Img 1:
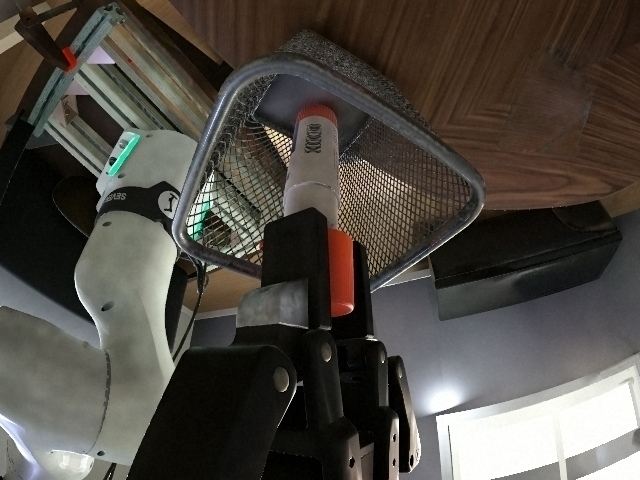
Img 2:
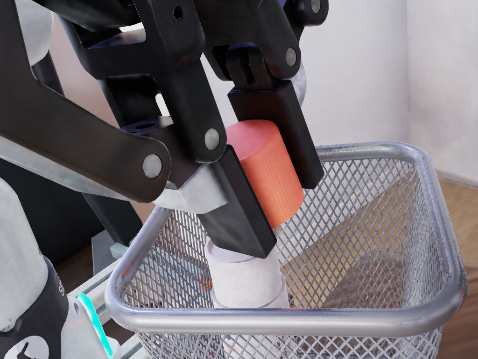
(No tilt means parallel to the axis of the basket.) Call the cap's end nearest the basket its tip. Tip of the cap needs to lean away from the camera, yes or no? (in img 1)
Yes
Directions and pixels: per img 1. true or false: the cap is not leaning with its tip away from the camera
true
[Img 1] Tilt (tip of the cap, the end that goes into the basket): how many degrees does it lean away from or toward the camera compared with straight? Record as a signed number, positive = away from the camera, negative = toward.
-12.5°
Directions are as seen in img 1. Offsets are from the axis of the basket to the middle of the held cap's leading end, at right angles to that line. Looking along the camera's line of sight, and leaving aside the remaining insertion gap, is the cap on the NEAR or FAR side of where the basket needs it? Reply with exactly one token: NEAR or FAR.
FAR
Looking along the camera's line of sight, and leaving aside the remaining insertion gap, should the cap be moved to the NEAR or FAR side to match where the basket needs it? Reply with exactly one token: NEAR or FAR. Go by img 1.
NEAR
